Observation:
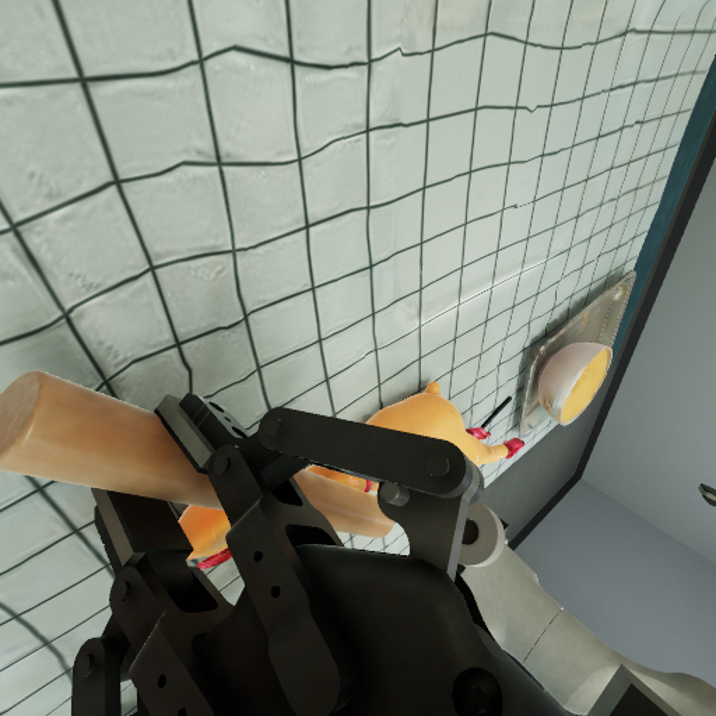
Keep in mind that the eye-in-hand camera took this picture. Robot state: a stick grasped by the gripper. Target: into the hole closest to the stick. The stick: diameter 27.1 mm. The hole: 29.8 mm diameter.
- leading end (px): [378, 517]
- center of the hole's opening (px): [466, 531]
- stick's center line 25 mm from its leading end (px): [362, 513]
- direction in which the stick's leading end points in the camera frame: [0.45, 0.42, 0.78]

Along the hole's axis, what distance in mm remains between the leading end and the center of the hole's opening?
Unclear at this size: roughly 201 to 256 mm. A closer look would settle it.
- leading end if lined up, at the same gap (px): [374, 499]
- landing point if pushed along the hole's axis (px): [469, 543]

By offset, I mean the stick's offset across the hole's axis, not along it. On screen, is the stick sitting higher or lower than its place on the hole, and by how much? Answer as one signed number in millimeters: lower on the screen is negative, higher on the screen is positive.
-11.7 mm

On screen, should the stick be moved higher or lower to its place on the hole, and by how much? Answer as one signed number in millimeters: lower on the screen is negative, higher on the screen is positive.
+11.7 mm

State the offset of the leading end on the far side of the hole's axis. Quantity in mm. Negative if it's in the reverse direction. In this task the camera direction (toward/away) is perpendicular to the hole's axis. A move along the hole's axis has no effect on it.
-6.7

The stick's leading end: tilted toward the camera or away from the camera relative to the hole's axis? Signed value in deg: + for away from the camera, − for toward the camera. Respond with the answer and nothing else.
+2.8
